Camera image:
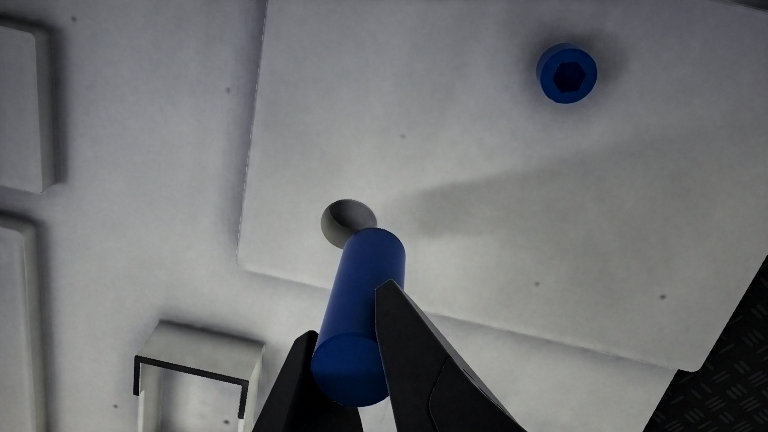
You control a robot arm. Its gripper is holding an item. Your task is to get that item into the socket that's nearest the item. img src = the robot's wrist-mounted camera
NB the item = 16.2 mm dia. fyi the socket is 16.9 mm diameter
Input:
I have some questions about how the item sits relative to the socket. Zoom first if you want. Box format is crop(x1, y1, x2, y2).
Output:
crop(180, 72, 540, 432)
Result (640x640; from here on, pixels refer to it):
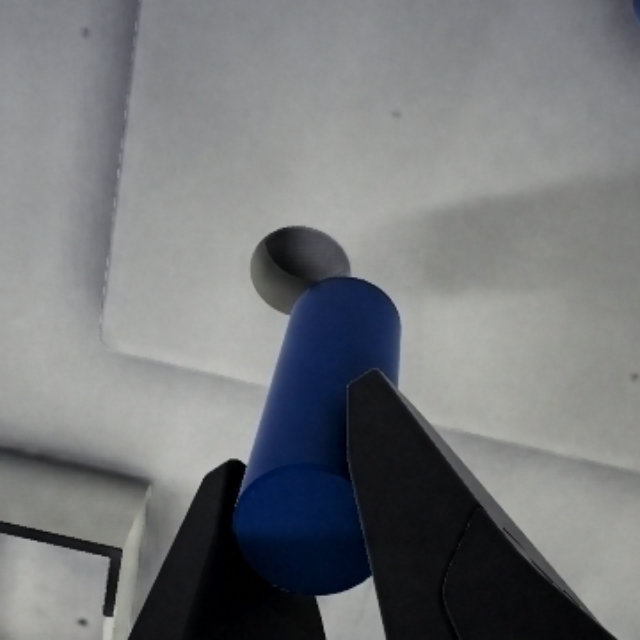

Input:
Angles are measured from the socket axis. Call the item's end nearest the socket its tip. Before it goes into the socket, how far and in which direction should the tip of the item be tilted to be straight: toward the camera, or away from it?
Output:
5° toward the camera

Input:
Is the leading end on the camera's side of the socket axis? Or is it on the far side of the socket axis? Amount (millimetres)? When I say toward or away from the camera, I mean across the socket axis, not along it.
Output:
Camera's side, 5.7 mm

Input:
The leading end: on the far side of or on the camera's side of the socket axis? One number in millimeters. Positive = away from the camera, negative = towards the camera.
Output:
-5.7

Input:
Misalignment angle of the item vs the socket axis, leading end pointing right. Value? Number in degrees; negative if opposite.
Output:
0

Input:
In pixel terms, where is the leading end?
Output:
(345, 327)

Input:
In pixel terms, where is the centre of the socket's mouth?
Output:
(300, 272)

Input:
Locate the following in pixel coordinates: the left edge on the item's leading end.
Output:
(290, 313)

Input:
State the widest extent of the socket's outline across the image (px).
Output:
101 px

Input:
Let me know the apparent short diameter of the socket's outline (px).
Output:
89 px

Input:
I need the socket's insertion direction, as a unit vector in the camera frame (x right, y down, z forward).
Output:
[0.08, -0.44, 0.90]

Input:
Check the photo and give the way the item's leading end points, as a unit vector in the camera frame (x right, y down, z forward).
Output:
[0.06, -0.37, 0.93]

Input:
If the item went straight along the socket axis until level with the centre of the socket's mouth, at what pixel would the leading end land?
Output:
(359, 256)

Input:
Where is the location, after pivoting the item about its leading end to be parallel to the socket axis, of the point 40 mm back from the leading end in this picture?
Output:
(310, 505)
